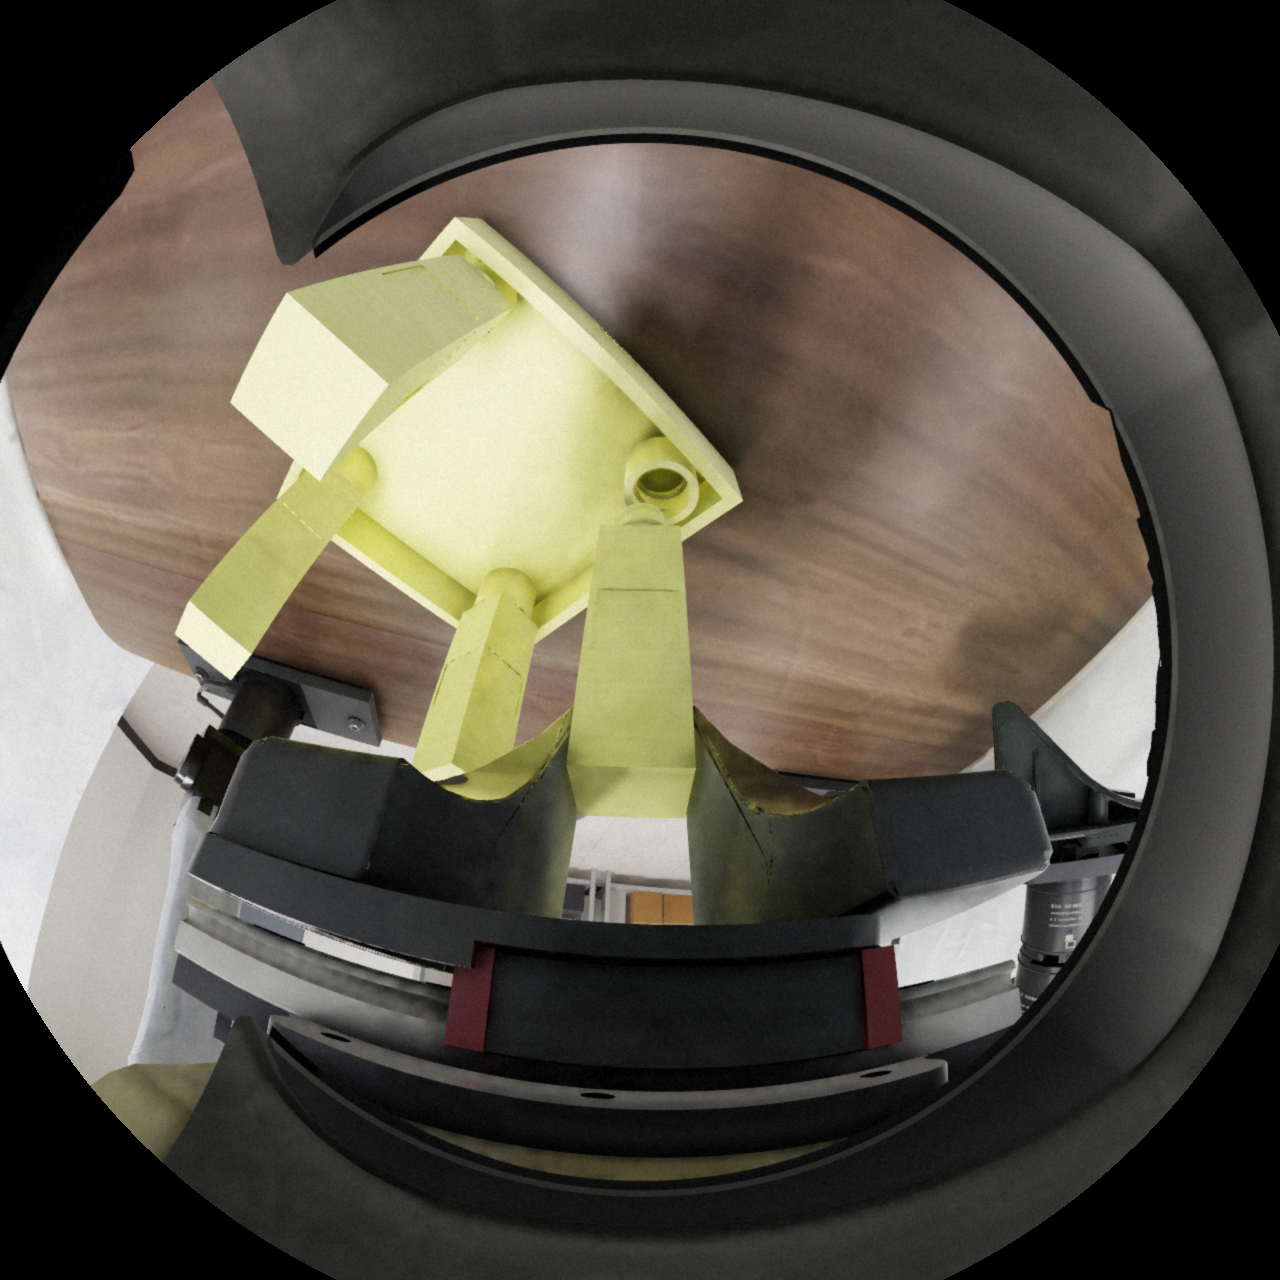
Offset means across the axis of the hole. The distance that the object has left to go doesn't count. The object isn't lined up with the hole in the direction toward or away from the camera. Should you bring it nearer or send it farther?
Nearer

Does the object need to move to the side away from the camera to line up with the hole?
No

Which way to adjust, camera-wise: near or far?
Near.

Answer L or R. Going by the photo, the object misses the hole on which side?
L

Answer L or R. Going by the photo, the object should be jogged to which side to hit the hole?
R

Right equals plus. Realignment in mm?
8.4 mm
